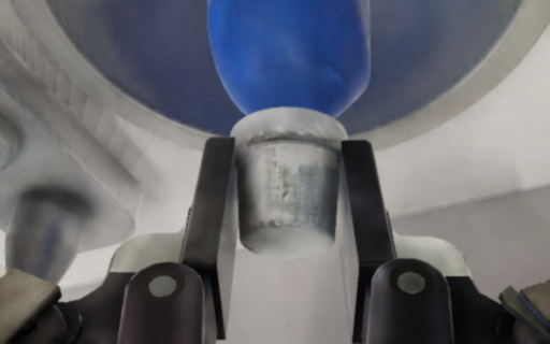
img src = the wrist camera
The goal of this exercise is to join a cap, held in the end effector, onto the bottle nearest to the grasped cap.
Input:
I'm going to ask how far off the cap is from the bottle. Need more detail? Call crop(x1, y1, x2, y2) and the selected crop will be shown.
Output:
crop(90, 0, 420, 330)
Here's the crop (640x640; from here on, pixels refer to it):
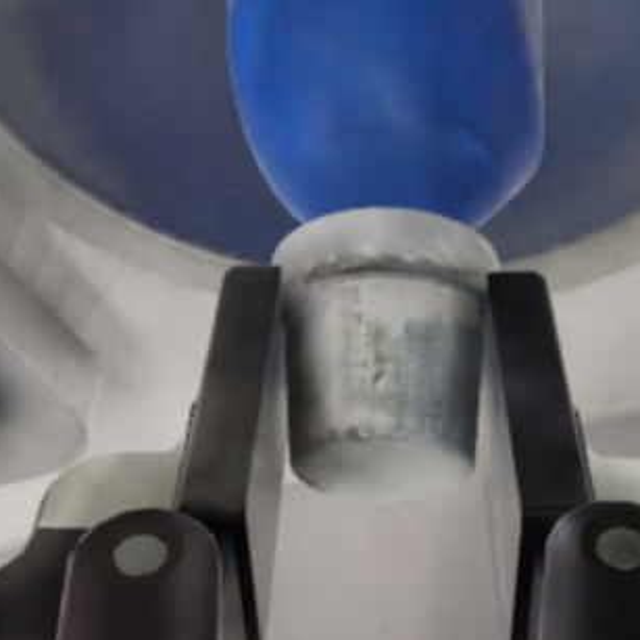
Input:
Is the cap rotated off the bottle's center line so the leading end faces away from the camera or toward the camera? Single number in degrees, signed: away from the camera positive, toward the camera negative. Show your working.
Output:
Leading end at [385, 268]
20 mm back along its center line: [382, 433]
If it were straight, that would be at [381, 412]
The difference has a component of 24.4 px away from the camera
At about 5.73 px/mm, that's 24.4 / 5.73 = 4.3 mm
Its rear end leans asin(4.3 / 20) = 12° that way, so its leading end points toward the camera
So: -12
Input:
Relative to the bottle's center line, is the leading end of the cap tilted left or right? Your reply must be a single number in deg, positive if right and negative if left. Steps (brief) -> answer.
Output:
Leading end at [385, 268]
20 mm back along its center line: [382, 433]
If it were straight, that would be at [381, 412]
The difference has a component of 2.5 px right
At about 9.71 px/mm, that's 2.5 / 9.71 = 0.3 mm
Its rear end leans asin(0.3 / 20) = 1° that way, so its leading end points left
So: -1
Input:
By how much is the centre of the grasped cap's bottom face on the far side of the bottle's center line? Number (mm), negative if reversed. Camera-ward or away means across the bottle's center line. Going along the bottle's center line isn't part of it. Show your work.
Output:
Leading end at [385, 268], bottle at [381, 179]
Gap along the axis ≈ 17.3 mm
Pushed straight on, it lands at [388, 163]
Its miss has a component of 17.0 px toward the camera
Scale that way ≈ 6.11 px/mm
Offset = 17.0 / 6.11 = 2.8 mm
So: -2.8
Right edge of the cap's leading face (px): [499, 270]
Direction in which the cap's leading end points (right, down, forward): [0.02, -0.88, 0.47]
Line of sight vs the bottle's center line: 43 deg
